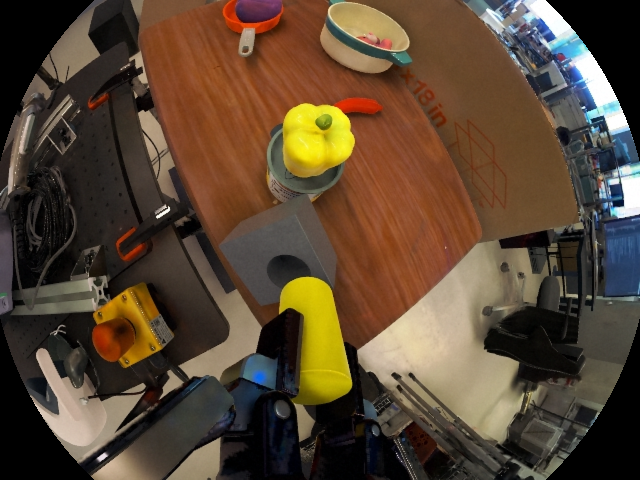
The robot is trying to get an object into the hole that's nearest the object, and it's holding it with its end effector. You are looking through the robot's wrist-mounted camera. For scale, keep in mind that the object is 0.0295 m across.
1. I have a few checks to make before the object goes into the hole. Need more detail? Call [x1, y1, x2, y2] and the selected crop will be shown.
[210, 190, 480, 460]
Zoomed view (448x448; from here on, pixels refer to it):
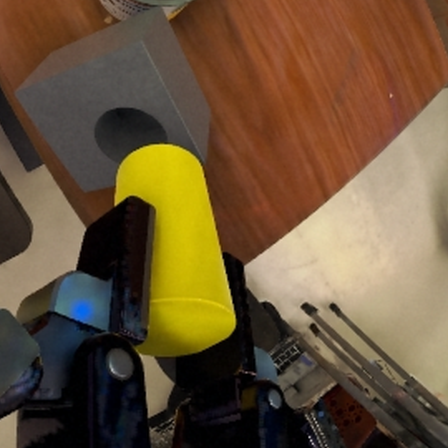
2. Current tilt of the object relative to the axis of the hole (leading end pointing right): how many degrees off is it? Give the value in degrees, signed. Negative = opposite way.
-10
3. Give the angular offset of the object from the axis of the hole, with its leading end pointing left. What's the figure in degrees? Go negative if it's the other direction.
10
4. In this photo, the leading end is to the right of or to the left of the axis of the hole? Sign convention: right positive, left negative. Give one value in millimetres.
15.0
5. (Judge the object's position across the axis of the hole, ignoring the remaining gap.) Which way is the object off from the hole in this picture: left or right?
right
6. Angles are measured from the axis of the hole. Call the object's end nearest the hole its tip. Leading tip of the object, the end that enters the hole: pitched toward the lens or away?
Away
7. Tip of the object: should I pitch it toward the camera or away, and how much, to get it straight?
Toward, 8°
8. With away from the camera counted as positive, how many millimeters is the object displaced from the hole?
-11.3 mm
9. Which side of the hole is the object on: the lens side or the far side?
the lens side
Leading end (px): (160, 179)
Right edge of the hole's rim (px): (166, 150)
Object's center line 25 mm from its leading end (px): (164, 232)
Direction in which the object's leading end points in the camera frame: [-0.09, -0.41, 0.91]
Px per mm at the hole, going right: 2.4
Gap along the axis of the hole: 29.1 mm
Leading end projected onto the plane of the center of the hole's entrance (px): (171, 129)
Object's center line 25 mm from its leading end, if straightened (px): (147, 236)
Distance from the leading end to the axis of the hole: 18.8 mm
